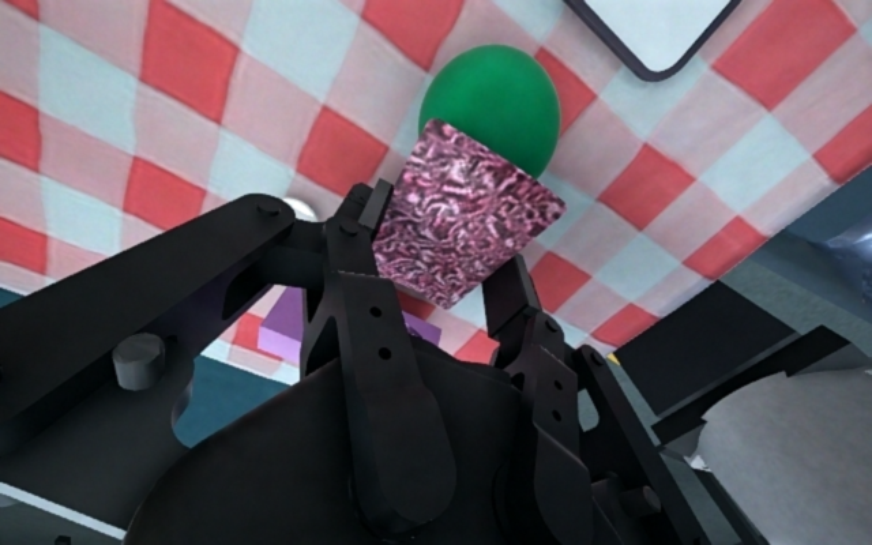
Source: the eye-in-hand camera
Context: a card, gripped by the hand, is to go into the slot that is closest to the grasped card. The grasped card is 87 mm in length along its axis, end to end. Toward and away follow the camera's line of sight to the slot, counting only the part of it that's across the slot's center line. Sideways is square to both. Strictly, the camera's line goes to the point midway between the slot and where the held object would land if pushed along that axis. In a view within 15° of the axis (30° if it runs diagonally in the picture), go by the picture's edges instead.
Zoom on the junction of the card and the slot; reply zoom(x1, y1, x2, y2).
zoom(240, 30, 560, 350)
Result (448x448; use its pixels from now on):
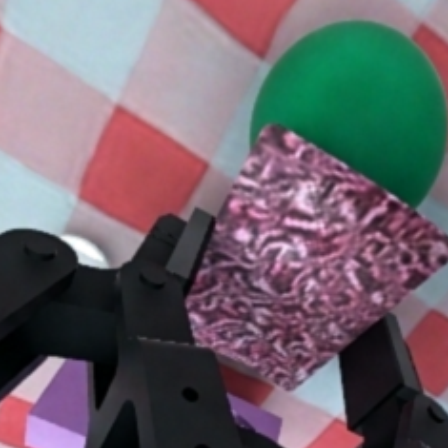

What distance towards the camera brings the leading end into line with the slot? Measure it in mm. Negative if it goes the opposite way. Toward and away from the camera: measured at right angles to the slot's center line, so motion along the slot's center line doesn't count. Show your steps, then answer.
Leading end at (227, 359), slot at (196, 397)
Gap along the axis ≈ 29.3 mm
Pushed straight in, it lands at (202, 392)
Its miss has a component of 7.6 px farther from the camera
Scale that way ≈ 2.02 px/mm
Offset = 7.6 / 2.02 = 3.8 mm
Final answer: 3.8
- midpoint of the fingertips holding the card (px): (284, 291)
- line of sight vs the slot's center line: 31°
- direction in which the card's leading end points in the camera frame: [-0.47, 0.51, 0.72]
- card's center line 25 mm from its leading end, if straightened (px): (255, 323)
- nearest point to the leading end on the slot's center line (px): (222, 365)
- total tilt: 1°
